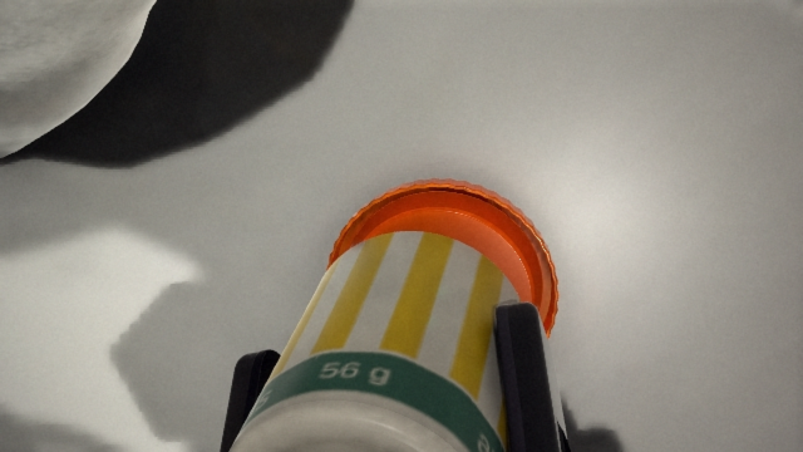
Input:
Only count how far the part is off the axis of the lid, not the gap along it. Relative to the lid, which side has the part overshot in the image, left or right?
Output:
Left

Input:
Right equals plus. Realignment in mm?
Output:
2.7 mm

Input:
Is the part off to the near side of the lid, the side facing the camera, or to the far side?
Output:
far

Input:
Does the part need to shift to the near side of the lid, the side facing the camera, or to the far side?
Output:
near

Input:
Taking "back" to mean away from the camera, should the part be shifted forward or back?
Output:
forward

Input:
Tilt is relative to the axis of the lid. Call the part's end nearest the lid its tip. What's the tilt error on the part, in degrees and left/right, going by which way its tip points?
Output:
2° right

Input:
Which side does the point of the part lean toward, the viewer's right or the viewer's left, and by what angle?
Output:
The viewer's right, 2°

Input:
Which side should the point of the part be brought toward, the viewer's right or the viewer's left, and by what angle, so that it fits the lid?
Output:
The viewer's left, 2°
